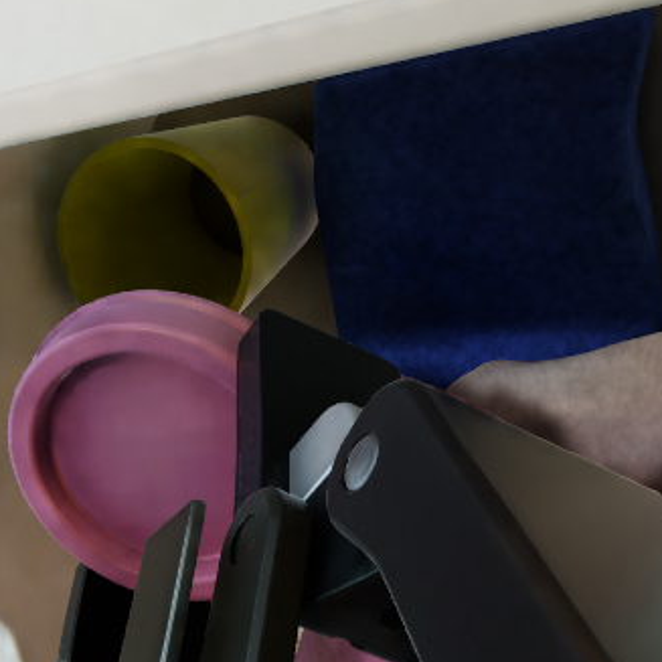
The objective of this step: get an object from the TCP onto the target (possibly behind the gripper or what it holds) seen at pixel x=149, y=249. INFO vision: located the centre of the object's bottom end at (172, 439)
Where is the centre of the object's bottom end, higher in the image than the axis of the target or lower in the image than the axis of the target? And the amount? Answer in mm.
9.5 mm lower
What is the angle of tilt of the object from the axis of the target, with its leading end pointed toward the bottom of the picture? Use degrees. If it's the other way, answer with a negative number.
-5
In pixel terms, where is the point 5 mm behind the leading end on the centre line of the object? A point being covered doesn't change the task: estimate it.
(161, 456)
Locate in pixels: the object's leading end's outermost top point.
(173, 290)
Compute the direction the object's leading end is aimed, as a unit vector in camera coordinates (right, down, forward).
[0.37, -0.46, 0.80]
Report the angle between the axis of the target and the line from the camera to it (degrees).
32
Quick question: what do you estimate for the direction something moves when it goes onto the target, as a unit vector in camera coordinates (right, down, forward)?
[0.51, -0.36, 0.79]
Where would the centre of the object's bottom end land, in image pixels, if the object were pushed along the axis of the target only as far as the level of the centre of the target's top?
(301, 322)
